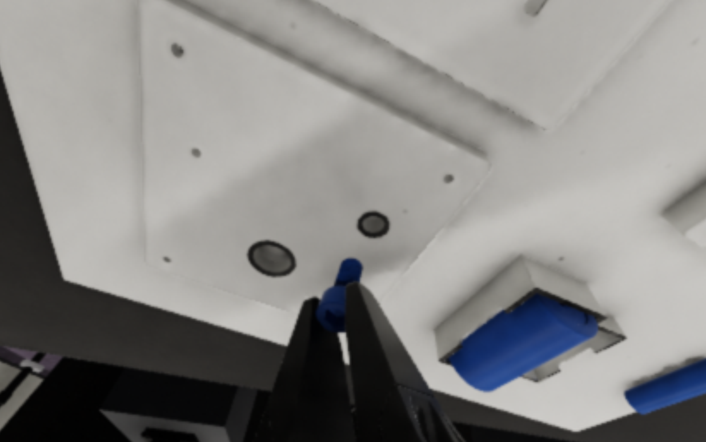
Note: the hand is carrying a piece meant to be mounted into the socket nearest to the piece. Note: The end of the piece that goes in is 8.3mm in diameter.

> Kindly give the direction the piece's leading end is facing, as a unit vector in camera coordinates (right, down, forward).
[0.18, -0.55, 0.82]
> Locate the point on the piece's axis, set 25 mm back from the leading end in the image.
(338, 309)
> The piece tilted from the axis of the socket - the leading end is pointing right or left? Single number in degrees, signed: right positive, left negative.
6
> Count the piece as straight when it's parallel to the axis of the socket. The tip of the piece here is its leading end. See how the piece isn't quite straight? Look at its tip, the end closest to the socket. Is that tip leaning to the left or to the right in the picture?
Right
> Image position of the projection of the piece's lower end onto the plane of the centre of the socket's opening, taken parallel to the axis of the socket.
(354, 238)
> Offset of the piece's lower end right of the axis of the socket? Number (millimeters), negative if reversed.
-7.2
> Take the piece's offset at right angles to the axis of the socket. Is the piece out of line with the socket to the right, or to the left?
left
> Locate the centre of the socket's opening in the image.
(373, 225)
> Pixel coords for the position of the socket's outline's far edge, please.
(372, 234)
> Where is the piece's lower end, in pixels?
(351, 266)
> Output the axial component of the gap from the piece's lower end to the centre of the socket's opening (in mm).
16.3 mm
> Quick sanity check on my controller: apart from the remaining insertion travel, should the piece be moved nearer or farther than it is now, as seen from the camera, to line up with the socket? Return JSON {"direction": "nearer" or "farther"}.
{"direction": "nearer"}
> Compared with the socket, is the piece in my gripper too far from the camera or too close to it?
It's too far from the camera.
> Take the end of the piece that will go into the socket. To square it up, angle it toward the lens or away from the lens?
Toward the lens
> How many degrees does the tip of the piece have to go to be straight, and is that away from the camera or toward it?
10°, toward the camera
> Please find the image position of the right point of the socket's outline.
(384, 225)
